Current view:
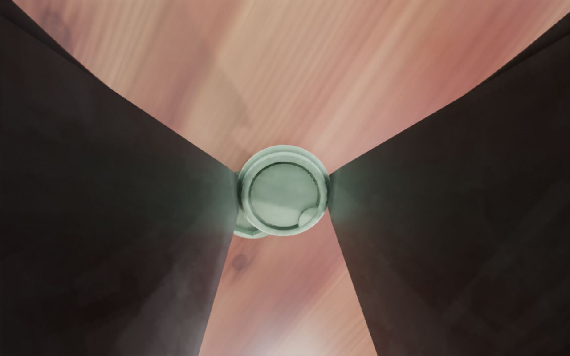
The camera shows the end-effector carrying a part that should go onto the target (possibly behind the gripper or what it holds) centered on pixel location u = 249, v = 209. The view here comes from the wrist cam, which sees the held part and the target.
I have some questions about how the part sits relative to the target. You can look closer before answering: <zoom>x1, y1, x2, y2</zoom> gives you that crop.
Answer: <zoom>160, 40, 410, 290</zoom>
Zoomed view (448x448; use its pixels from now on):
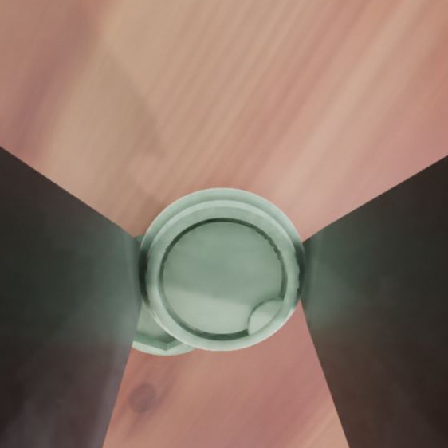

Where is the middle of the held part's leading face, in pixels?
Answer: (221, 270)

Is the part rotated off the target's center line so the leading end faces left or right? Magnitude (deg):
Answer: 1° left

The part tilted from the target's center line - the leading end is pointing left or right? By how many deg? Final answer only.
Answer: 1° left

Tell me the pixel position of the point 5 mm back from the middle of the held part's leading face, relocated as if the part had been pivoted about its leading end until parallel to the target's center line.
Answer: (222, 279)

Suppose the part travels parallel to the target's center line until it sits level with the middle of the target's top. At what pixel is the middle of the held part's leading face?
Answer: (221, 252)

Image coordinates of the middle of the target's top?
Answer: (161, 303)

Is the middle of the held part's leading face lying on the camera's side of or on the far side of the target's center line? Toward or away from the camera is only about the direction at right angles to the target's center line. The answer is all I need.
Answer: Camera's side

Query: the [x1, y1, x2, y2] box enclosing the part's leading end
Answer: [138, 187, 304, 345]

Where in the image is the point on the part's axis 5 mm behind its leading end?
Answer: (222, 278)

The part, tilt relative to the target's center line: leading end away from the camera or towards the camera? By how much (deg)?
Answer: 2° away

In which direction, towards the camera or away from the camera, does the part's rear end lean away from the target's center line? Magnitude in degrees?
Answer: 2° towards
